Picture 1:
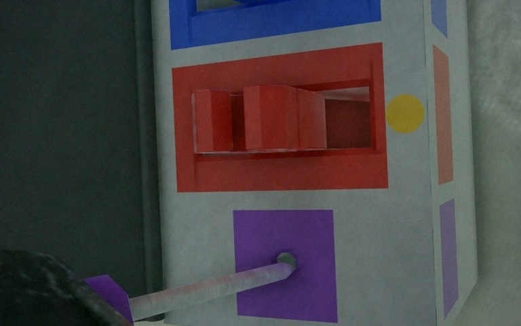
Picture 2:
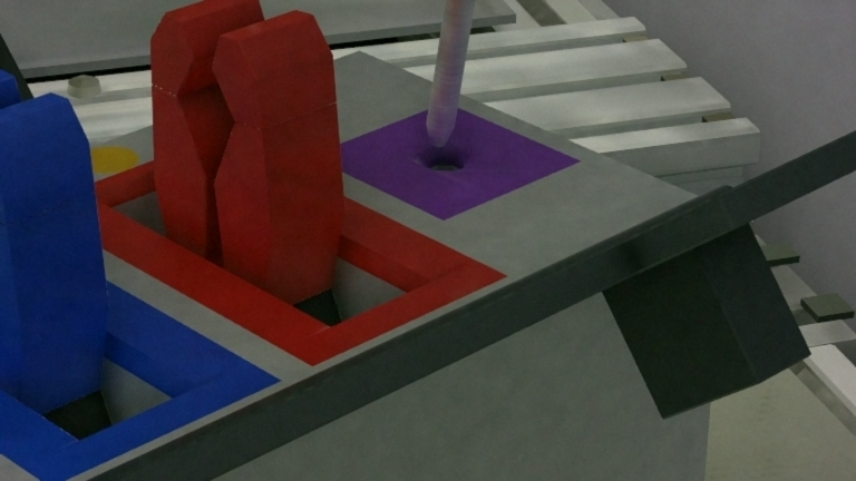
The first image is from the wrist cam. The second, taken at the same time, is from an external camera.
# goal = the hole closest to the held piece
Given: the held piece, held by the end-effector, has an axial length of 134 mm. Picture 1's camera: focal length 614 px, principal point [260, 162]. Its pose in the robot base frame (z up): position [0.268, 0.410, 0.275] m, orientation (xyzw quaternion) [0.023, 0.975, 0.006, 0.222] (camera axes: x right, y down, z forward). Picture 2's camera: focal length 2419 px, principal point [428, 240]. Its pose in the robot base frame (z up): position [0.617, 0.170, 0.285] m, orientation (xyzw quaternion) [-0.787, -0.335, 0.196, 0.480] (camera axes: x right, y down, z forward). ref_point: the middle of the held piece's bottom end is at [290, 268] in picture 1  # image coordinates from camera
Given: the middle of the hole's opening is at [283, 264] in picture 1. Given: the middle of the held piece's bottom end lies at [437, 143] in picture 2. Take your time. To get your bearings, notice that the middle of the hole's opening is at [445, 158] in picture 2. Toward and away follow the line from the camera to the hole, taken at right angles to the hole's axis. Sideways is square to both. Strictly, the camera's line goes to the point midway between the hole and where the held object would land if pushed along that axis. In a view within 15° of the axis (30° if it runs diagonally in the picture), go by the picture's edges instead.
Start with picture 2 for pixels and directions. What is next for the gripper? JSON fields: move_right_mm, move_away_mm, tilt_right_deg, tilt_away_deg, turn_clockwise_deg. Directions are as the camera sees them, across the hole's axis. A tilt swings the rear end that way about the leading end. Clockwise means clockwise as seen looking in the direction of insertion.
{"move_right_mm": 1.4, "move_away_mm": -2.7, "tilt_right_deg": -7, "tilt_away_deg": 9, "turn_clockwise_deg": 0}
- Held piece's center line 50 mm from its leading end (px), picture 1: [174, 298]
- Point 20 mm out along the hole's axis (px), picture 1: [255, 276]
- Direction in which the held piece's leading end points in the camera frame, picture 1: [0.60, -0.01, 0.80]
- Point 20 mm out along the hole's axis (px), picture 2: [447, 53]
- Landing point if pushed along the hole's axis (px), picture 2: [437, 151]
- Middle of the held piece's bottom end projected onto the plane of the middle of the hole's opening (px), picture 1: [292, 267]
